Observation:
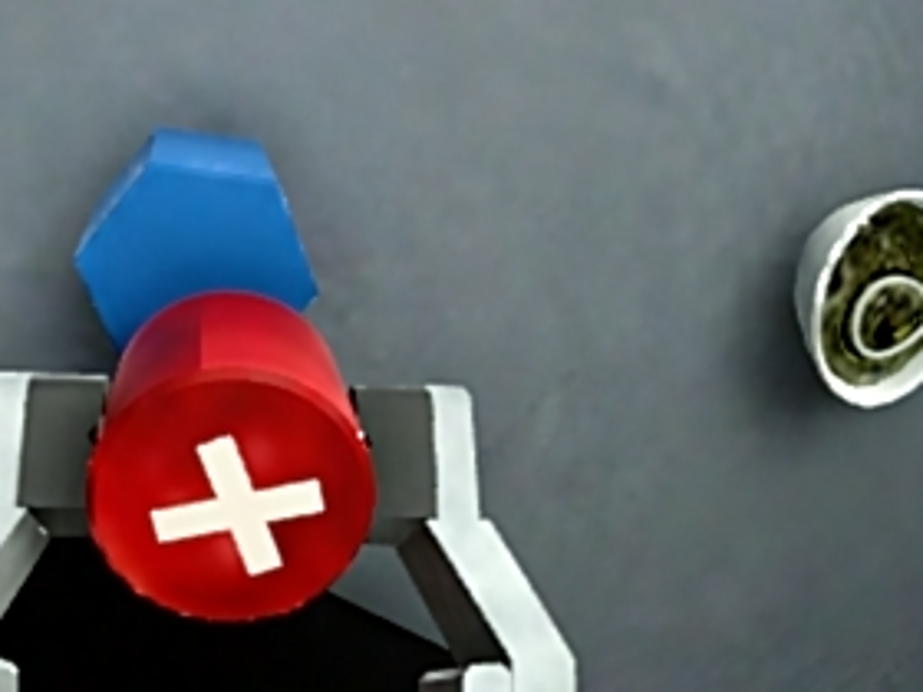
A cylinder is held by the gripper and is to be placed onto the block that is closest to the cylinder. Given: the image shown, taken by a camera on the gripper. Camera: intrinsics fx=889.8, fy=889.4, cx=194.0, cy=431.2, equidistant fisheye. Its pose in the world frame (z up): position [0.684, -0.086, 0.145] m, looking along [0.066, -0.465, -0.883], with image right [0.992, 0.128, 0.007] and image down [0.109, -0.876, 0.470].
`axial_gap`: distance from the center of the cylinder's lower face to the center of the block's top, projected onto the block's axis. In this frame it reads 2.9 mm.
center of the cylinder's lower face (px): (227, 399)
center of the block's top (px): (197, 276)
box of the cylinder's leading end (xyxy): [114, 290, 338, 498]
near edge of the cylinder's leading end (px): (220, 289)
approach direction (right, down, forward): [-0.01, -0.47, 0.88]
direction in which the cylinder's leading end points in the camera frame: [0.02, -0.40, 0.91]
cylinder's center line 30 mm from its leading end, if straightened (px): (238, 522)
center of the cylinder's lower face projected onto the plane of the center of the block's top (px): (226, 390)
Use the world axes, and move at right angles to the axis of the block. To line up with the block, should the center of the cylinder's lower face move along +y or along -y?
+y
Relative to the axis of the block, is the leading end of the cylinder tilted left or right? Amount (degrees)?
right, 1°
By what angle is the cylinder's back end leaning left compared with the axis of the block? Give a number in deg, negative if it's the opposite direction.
1
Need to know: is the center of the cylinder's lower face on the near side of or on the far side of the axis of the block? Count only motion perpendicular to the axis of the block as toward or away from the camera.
far side
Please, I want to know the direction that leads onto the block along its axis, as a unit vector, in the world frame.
[0.00, 0.00, -1.00]
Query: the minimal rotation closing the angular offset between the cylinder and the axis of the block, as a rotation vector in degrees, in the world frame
[4, 2, 0]
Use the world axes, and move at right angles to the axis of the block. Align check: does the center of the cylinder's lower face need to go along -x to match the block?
yes
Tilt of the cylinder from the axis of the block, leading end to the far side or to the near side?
far side
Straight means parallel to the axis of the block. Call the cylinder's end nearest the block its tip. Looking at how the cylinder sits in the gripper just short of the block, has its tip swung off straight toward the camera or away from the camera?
Its tip has swung 4° away from the camera.
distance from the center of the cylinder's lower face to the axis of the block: 17.0 mm
